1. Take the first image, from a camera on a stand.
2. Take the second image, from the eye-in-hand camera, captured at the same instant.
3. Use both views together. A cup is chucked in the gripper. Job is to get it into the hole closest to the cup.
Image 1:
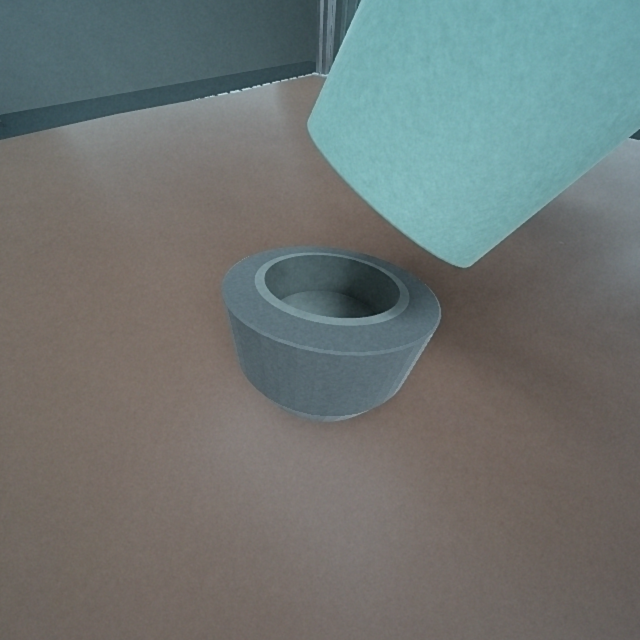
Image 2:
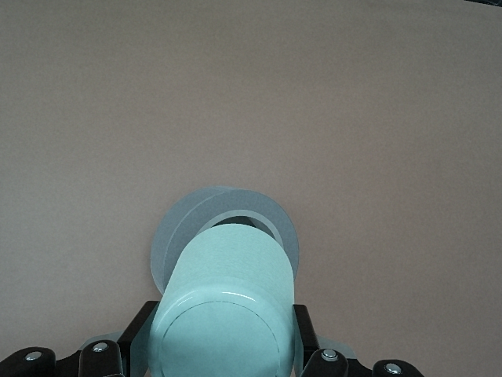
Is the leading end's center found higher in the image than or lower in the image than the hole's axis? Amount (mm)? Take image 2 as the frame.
Higher, 4.1 mm
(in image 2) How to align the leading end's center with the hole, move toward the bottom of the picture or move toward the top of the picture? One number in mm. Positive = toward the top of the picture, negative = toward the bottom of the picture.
-4.1
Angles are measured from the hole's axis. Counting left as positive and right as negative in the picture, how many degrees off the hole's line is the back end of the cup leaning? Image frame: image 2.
28°
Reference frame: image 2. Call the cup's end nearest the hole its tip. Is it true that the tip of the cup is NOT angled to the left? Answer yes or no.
yes
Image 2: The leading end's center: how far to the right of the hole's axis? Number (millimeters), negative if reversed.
-23.1
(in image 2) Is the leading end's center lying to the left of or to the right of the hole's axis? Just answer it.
Left
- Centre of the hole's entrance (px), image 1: [332, 278]
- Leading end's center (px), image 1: [397, 191]
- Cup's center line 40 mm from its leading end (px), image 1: [534, 15]
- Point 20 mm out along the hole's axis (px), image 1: [338, 241]
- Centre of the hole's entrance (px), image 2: [237, 264]
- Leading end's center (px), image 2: [233, 282]
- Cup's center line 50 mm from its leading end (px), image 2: [226, 321]
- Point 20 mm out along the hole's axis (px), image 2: [249, 271]
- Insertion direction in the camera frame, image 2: [-0.45, -0.08, 0.89]
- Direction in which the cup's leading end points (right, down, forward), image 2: [0.02, -0.09, 1.00]
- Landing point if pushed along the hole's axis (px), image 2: [209, 263]
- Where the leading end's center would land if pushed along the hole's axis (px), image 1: [367, 295]
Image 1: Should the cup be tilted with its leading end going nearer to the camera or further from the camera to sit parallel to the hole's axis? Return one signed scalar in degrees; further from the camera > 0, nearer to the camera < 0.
-11
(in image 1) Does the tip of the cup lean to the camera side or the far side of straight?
It leans to the far side, by 11°.
